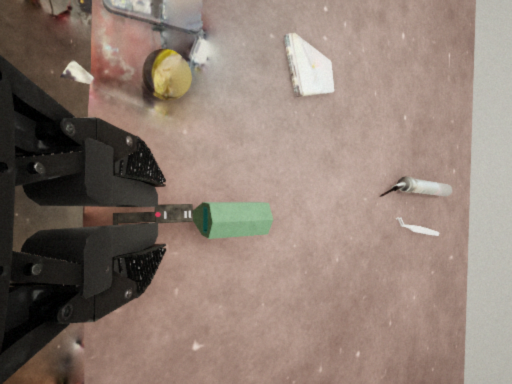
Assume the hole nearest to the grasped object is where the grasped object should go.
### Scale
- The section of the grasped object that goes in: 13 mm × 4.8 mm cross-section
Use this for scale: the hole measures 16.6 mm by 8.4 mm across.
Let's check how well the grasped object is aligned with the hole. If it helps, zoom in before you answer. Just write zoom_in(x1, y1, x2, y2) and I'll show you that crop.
zoom_in(130, 130, 240, 240)
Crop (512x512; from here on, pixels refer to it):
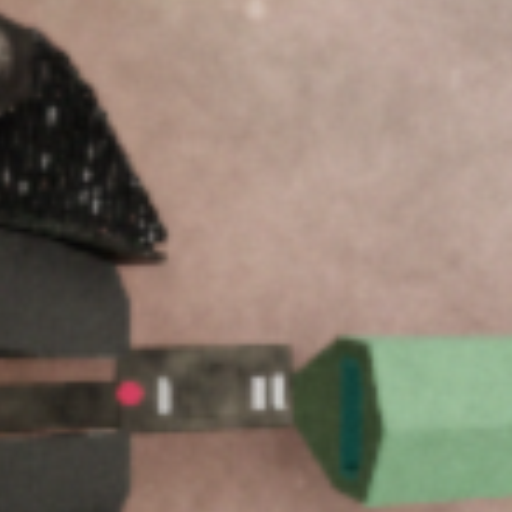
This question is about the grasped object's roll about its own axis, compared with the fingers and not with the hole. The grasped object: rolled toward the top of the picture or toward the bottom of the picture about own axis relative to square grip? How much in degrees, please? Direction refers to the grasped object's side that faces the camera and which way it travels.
up, 2°
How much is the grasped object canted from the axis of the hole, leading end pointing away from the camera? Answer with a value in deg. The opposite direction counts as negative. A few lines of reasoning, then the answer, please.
If it were straight, the grasped object would be seen about 73° from end-on
It's seen about 81° from end-on
Its rear end leans 81 - 73 = 8° further from the camera, so its leading end points nearer to the camera
Answer: -8
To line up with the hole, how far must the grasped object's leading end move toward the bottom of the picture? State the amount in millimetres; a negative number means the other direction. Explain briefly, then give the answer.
Leading end at x=291, y=386, hole at x=351, y=418
Gap along the axis ≈ 9.7 mm
Pushed straight in, it lands at x=350, y=384
Its miss has a component of 34.4 px toward the top of the picture
Scale that way ≈ 6.26 px/mm
Offset = 34.4 / 6.26 = 5.5 mm
Answer: 5.5
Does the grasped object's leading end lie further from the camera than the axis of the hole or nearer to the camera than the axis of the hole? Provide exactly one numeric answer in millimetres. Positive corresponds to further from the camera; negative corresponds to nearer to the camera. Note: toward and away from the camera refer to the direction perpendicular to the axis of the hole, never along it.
0.0
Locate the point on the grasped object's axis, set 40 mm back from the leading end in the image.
x=12, y=394
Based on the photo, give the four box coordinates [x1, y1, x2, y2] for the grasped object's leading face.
[288, 344, 293, 427]
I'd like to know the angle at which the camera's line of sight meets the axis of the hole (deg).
70°
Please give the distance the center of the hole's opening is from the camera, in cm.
21.5 cm
